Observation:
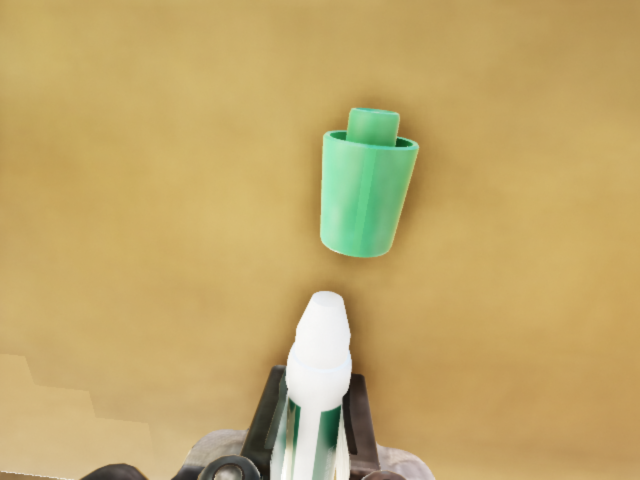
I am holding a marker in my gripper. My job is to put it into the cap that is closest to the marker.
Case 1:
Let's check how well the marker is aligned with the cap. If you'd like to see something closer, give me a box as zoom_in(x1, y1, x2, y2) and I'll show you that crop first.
zoom_in(220, 200, 470, 450)
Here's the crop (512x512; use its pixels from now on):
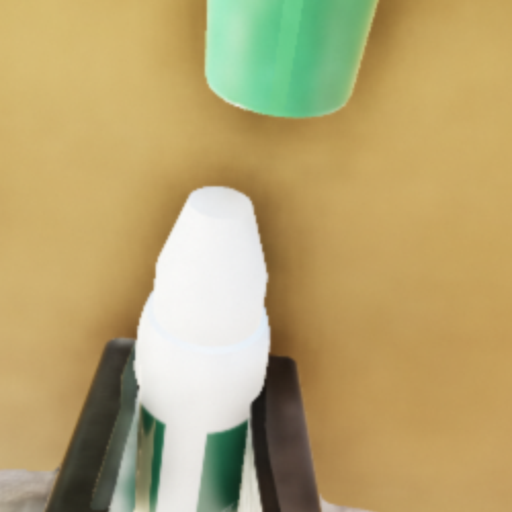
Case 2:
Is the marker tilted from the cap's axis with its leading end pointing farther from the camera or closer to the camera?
Farther
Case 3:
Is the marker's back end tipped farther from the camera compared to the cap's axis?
No
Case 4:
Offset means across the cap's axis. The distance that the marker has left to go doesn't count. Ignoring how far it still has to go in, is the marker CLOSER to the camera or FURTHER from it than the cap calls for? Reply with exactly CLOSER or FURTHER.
FURTHER
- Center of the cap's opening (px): [277, 84]
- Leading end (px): [220, 202]
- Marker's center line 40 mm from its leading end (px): [189, 444]
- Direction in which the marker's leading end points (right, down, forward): [0.10, -0.93, -0.35]
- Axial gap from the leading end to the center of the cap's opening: 18.0 mm
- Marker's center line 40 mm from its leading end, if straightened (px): [192, 428]
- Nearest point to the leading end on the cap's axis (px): [257, 218]
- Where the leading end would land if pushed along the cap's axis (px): [237, 70]
